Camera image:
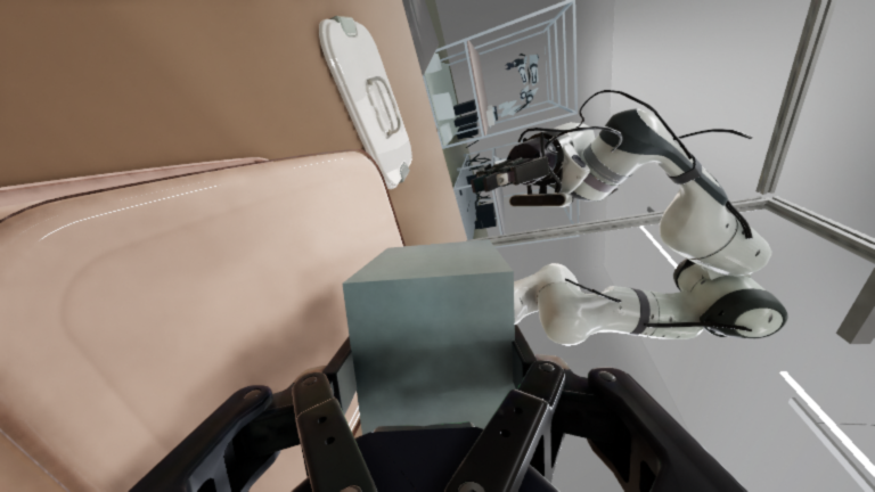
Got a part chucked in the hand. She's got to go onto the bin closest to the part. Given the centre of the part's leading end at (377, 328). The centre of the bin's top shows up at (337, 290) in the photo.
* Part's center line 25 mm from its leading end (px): (415, 326)
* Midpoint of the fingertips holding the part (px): (435, 337)
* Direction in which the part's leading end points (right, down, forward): [-1.00, 0.07, 0.05]
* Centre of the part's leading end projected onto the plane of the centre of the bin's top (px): (323, 331)
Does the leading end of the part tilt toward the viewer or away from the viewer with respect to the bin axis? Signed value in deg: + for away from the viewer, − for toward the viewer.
-15.0
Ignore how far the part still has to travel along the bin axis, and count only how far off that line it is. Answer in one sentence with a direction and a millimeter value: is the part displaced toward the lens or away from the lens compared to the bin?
It is displaced 15.5 mm toward the lens.
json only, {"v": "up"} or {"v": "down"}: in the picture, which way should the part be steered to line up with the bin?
{"v": "up"}
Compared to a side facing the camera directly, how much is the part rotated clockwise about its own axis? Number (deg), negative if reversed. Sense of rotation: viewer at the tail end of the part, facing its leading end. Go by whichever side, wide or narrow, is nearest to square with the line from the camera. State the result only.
-25.6
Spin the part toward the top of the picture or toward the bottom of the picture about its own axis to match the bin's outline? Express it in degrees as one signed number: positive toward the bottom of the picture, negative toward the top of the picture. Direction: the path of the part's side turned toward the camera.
+12.3
